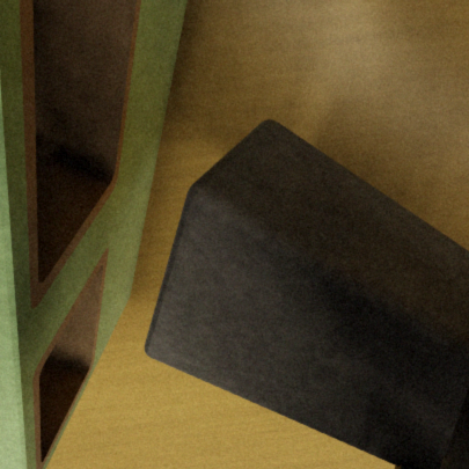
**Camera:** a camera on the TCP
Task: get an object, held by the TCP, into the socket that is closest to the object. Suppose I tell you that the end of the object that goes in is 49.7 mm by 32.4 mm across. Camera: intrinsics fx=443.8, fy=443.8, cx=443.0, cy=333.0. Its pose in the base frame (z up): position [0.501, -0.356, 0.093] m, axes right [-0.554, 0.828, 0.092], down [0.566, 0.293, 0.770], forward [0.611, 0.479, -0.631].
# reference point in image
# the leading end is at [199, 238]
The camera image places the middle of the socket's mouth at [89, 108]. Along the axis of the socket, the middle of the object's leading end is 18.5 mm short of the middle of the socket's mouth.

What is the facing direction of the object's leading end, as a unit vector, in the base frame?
[-0.02, -0.98, -0.22]
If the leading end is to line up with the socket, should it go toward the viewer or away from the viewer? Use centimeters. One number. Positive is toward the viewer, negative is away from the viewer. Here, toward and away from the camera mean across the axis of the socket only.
1.7
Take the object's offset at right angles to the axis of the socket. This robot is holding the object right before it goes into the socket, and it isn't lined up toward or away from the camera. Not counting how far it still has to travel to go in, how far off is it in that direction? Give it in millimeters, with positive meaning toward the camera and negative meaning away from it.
-17 mm
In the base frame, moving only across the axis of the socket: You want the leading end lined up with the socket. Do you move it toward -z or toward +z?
+z
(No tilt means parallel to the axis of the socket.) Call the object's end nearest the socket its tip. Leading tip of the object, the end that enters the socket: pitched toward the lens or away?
Away
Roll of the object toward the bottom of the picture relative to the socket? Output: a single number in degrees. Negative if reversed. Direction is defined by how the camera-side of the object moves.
0
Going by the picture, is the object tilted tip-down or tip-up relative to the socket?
tip-up
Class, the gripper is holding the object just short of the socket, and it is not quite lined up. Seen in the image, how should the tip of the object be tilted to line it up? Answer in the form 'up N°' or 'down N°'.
down 9°
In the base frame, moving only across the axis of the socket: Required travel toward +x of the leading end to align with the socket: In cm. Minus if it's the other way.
-2.2
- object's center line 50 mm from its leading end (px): [404, 348]
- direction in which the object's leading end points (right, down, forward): [-0.82, -0.46, -0.34]
